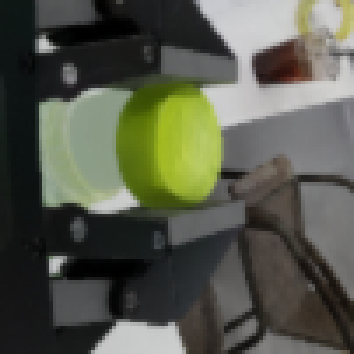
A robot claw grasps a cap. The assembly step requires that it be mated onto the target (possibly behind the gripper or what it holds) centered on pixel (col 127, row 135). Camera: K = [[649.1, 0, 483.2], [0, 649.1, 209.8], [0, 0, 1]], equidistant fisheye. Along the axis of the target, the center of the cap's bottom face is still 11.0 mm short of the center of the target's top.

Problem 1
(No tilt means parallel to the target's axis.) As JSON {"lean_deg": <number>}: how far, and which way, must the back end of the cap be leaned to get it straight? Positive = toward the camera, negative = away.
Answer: {"lean_deg": -7.5}

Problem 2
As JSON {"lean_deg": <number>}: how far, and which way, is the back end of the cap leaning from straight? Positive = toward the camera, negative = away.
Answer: {"lean_deg": 7.5}

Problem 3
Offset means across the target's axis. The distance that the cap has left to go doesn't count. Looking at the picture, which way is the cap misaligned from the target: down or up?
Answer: Down

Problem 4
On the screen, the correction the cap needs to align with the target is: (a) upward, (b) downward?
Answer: (a) upward

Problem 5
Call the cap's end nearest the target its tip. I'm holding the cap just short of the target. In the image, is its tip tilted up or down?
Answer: Up

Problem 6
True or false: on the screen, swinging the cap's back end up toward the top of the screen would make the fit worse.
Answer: False

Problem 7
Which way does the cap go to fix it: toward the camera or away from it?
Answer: Away from the camera, 5.5 mm.

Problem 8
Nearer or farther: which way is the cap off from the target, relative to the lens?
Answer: Nearer

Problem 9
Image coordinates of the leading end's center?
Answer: (155, 147)

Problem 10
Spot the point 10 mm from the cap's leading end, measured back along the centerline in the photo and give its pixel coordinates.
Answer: (187, 144)

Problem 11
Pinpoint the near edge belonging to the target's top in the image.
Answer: (100, 142)

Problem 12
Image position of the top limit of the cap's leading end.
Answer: (147, 84)

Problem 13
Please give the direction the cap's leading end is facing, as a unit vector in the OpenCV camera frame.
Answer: [-0.99, 0.02, 0.16]

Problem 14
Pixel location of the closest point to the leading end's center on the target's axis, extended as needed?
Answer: (161, 126)

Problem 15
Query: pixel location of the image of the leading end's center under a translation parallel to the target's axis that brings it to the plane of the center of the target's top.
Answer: (120, 156)
